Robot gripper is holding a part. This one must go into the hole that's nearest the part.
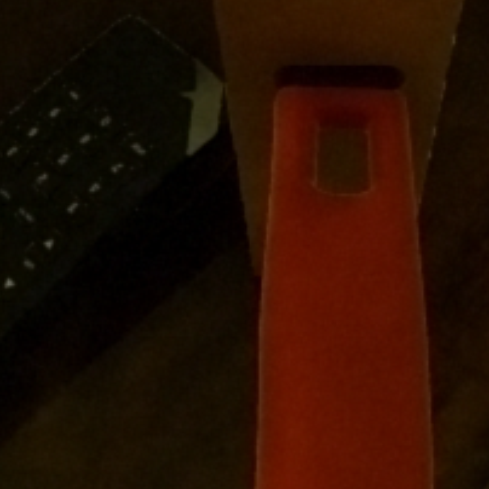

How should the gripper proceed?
Swing the part's tail end 22° away from the viewer, pivoting on its leading end. Shift the part 0.0044 m away from the viewer. Then guide it straight in.
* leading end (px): (340, 96)
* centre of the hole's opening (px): (339, 78)
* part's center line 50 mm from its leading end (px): (345, 284)
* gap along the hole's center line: 0.0077 m
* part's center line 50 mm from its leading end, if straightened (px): (346, 356)
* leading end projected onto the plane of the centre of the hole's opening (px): (340, 63)
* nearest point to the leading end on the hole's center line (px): (339, 110)
